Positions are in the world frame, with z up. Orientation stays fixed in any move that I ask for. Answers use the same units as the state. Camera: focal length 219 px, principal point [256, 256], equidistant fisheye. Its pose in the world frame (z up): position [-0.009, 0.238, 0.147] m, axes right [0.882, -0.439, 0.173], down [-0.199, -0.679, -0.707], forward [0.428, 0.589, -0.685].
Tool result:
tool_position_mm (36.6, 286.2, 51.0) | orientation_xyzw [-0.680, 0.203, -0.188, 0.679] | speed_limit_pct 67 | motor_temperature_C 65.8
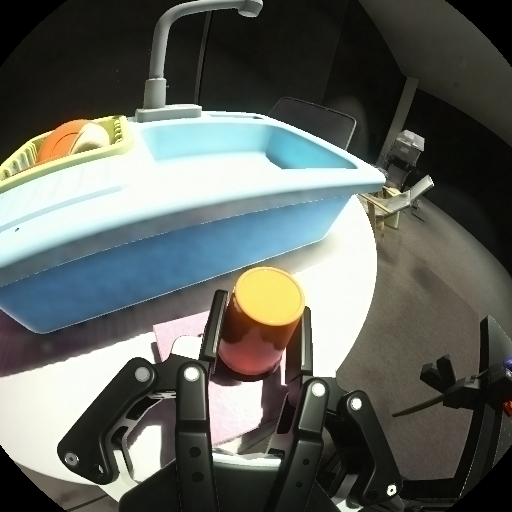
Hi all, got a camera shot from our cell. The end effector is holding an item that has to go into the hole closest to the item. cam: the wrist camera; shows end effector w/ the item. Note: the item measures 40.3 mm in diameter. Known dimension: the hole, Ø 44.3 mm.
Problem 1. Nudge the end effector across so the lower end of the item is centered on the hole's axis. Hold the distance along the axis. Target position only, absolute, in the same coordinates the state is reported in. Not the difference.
(34.6, 284.9, 51.0)
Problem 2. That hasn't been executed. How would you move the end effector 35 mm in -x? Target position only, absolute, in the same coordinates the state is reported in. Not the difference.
(1.6, 286.2, 51.0)
